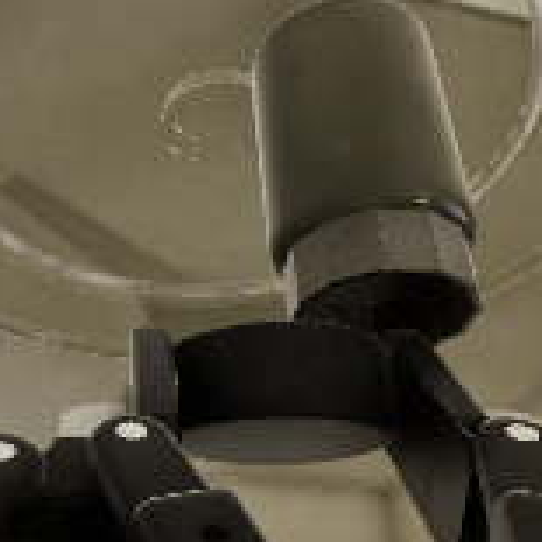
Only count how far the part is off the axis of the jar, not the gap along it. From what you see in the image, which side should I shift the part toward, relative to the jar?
The right
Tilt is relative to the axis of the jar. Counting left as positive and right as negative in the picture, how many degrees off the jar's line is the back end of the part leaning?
3°
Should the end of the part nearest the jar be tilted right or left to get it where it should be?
left
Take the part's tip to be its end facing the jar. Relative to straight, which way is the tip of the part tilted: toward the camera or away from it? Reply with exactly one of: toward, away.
toward
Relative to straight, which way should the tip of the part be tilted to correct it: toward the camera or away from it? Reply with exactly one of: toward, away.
away
